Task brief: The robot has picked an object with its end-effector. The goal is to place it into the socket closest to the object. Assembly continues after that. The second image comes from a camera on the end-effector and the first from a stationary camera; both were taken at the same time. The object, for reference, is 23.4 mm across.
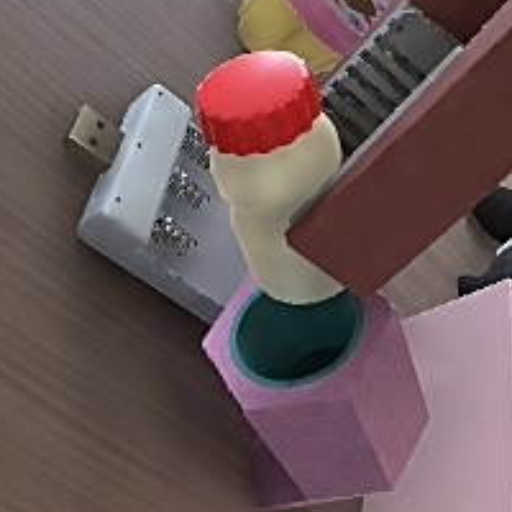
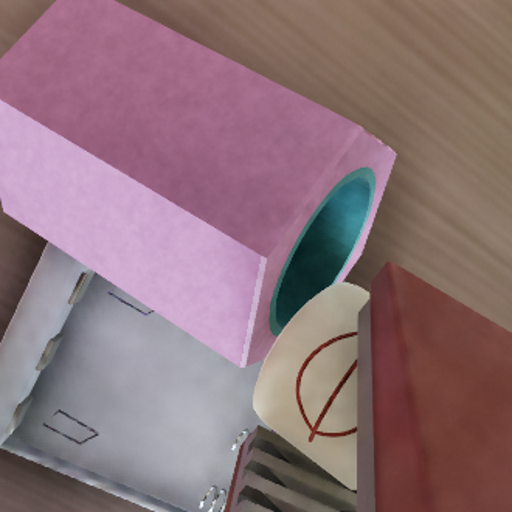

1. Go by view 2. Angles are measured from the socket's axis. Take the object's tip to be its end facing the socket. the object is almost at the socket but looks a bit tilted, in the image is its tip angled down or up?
its tip is angled up.

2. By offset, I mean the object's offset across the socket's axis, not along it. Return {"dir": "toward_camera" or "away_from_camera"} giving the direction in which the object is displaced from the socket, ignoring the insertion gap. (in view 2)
{"dir": "toward_camera"}

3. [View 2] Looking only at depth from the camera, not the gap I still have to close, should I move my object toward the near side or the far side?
Toward the far side.

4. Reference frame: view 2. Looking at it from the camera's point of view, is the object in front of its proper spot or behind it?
front

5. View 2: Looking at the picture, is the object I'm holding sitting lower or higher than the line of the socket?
lower

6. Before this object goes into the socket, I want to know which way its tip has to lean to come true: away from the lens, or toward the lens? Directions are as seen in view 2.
Toward the lens
